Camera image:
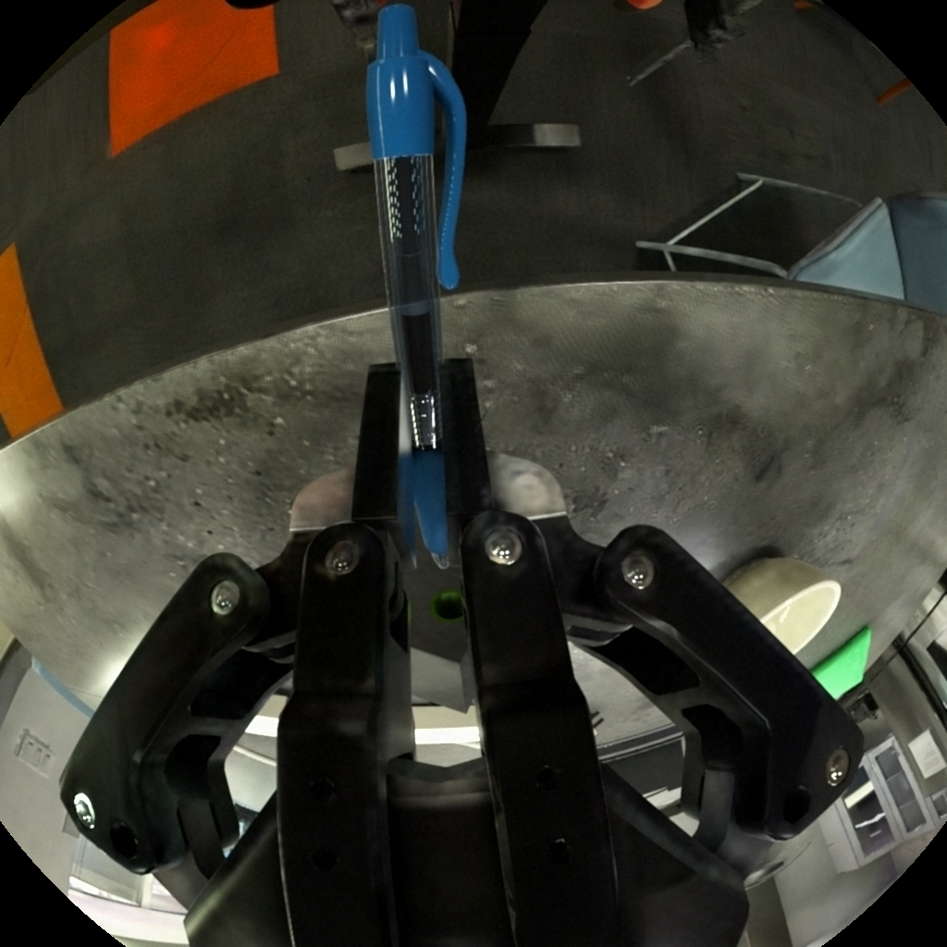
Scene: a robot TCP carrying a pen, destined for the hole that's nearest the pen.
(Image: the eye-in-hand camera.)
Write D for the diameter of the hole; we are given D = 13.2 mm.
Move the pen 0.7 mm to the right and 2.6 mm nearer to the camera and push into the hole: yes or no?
No. That move goes the wrong way. Tilt the pen's rear end 11° further from the camera, pivoting on its leading end. Shift the pen 0.7 mm to the right and 2.6 mm further from the camera. Then slide it straight in.
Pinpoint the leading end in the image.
[444, 565]
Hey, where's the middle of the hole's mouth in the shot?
[451, 605]
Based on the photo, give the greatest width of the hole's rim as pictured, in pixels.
35 px
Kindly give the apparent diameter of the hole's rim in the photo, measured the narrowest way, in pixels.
27 px
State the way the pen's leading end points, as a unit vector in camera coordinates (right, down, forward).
[0.01, 0.72, 0.69]
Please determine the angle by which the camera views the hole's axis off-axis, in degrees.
39°
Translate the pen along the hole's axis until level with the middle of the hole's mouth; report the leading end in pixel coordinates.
[449, 611]
